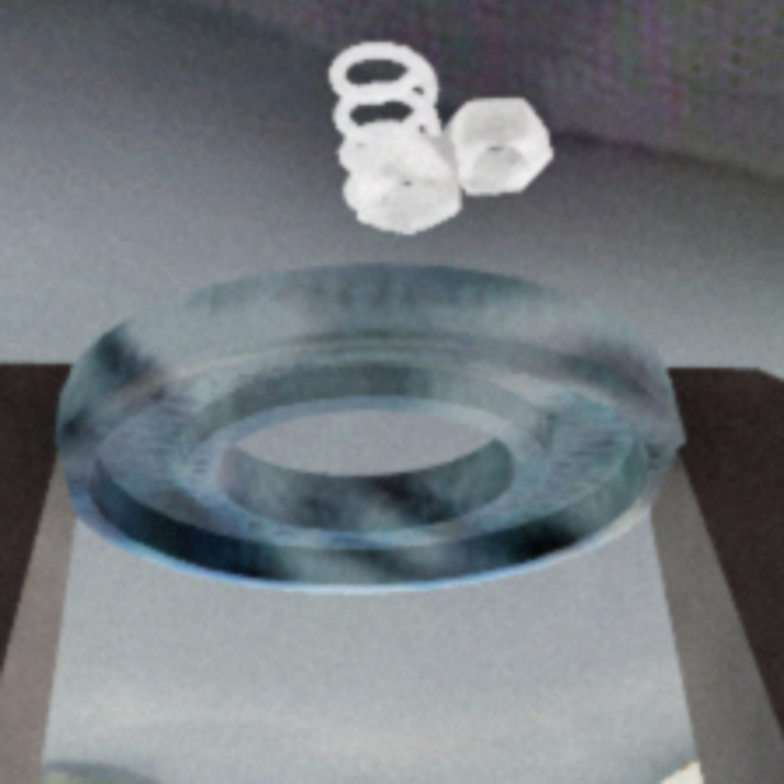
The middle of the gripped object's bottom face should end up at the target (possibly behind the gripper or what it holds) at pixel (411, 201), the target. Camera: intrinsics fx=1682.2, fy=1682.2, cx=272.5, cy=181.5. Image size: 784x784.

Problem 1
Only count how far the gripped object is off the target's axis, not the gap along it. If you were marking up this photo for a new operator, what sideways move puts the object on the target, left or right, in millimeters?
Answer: Right, 6.2 mm

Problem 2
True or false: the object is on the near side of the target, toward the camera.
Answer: True

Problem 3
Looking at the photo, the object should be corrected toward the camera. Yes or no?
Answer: No

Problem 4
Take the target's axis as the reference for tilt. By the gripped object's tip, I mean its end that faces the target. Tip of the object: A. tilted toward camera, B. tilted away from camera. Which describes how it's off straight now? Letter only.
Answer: A

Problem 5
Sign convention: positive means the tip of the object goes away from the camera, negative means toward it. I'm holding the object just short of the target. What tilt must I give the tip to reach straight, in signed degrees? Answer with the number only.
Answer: 8

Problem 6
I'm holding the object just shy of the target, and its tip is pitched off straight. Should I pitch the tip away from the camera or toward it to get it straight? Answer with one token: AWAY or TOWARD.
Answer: AWAY

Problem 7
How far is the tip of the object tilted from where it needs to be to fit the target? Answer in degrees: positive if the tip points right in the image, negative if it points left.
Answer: +4°

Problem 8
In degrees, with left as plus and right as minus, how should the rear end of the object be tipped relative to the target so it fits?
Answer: -4°
